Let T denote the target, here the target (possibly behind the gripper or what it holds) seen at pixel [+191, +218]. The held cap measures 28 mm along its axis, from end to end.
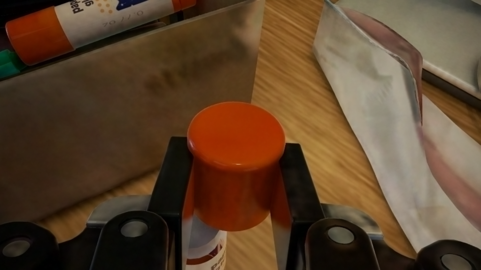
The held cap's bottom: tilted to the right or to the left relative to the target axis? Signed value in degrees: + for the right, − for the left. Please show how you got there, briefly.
Bottom at [231, 195]
20 mm back along its center line: [235, 151]
If it were straight, that would be at [233, 161]
The difference has a component of 2.9 px to the right
At about 3.65 px/mm, that's 2.9 / 3.65 = 0.8 mm
Its back end leans asin(0.8 / 20) = 2° that way, so its bottom points to the left
Answer: -2

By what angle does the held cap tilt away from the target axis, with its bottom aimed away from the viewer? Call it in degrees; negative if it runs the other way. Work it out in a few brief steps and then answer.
If it were straight, the held cap would be seen about 27° from end-on
It's seen about 37° from end-on
Its back end leans 37 - 27 = 10° away from the viewer, so its bottom points toward the viewer
Answer: -10

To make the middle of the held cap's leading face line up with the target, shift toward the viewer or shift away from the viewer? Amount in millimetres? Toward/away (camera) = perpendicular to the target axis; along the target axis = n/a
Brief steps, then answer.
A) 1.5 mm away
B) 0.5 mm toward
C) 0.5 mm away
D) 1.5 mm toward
Bottom at [231, 195], target at [191, 218]
Gap along the axis ≈ 20.1 mm
Pushed straight on, it lands at [229, 221]
Its miss has a component of 4.0 px toward the viewer
Scale that way ≈ 2.67 px/mm
Offset = 4.0 / 2.67 = 1.5 mm
Answer: A
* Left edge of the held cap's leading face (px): [188, 195]
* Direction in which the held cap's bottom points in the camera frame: [-0.08, 0.71, 0.70]
